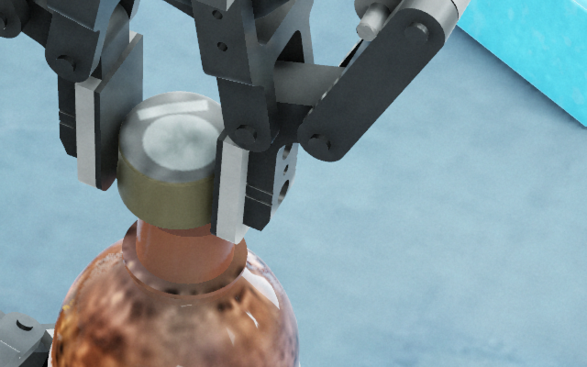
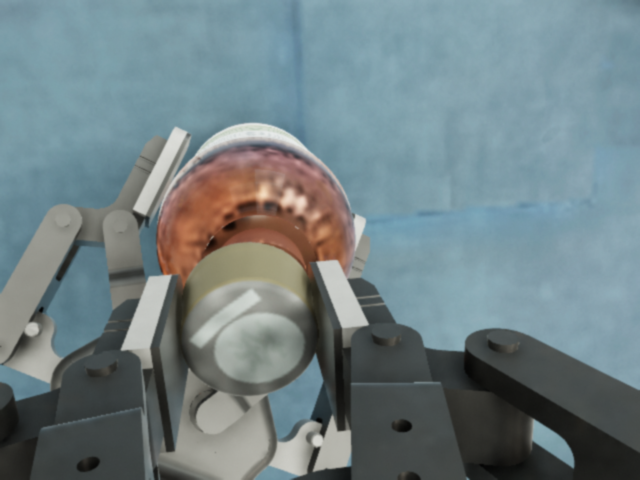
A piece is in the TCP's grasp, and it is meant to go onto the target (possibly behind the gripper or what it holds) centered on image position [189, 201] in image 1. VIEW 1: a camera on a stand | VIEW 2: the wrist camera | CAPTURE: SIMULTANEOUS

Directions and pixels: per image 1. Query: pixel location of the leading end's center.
(179, 180)

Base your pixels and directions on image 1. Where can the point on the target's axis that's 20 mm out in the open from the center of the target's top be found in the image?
(193, 142)

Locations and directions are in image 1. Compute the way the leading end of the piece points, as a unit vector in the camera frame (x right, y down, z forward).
[-0.03, 0.61, 0.79]

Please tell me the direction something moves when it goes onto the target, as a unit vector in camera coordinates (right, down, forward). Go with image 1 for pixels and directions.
[-0.09, 0.72, 0.68]

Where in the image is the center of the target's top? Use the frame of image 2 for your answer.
(261, 291)

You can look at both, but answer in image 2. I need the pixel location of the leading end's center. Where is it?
(248, 301)

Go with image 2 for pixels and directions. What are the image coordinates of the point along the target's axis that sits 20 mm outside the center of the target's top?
(262, 321)

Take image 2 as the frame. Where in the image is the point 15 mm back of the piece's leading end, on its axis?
(250, 335)

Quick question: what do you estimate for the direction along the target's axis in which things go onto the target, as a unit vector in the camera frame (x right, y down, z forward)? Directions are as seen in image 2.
[-0.11, -0.24, 0.97]

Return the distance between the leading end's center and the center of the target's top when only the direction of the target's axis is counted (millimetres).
5.9 mm

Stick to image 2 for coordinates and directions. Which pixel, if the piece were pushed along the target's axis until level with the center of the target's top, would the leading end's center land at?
(248, 293)

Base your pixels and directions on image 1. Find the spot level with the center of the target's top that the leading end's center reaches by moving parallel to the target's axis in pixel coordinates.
(178, 197)

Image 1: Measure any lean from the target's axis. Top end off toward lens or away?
toward

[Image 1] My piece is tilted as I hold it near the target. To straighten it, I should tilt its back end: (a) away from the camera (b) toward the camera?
a

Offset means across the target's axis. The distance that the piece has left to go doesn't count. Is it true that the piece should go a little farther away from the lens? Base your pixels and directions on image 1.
No

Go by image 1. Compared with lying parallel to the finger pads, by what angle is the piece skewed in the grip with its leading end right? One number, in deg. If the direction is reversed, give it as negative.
0

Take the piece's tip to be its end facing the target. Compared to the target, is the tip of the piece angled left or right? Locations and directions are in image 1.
Right.

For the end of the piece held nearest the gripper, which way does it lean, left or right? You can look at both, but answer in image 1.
left
